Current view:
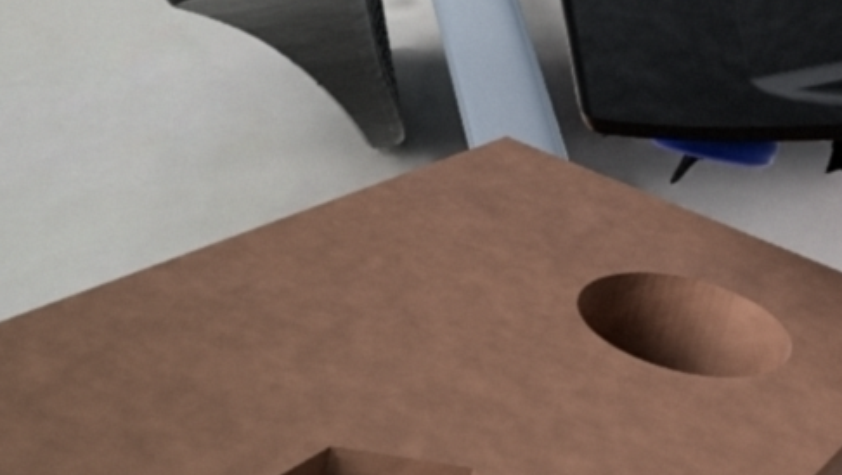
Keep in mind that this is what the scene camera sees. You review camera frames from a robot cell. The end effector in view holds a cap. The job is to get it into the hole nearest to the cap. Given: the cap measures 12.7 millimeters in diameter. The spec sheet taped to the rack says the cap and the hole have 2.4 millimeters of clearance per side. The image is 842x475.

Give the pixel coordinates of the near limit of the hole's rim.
(673, 370)

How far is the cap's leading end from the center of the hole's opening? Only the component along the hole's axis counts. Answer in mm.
11.7 mm

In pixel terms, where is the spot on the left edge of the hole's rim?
(578, 295)

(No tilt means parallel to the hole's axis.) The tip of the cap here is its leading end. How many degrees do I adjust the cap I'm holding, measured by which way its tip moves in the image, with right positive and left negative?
-2°

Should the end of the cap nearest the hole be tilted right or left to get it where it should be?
left

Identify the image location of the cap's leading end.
(709, 155)

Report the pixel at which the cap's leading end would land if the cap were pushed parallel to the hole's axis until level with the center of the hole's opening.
(677, 283)

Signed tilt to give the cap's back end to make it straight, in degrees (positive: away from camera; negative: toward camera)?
-14°

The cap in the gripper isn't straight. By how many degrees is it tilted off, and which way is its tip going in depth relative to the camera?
14°, tip toward the camera

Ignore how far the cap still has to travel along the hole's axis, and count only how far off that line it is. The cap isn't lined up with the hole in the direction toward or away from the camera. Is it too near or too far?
Too far

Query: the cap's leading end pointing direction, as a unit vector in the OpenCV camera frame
[-0.21, 0.97, 0.12]

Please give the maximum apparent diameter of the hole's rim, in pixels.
219 px

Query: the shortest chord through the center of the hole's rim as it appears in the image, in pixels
93 px

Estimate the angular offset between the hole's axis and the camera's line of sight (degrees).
65°

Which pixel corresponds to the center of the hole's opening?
(685, 322)
